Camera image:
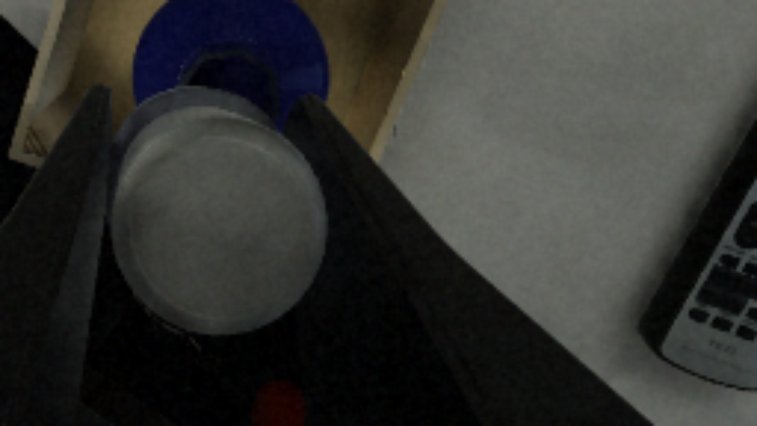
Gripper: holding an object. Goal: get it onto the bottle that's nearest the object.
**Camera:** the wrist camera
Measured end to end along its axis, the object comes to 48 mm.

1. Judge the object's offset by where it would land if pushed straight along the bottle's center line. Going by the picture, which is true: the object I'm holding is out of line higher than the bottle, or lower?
lower
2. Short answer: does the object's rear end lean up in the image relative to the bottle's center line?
yes
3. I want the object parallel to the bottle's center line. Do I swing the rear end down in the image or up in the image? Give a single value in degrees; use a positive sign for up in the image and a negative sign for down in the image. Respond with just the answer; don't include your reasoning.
-11
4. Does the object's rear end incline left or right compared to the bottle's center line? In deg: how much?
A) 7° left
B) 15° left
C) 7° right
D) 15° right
C
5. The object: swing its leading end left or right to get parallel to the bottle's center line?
right
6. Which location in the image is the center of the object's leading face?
[191, 172]
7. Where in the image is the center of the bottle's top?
[228, 100]
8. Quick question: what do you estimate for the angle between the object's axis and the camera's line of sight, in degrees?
8°
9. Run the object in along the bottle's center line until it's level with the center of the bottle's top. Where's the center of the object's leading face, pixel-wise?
[201, 118]
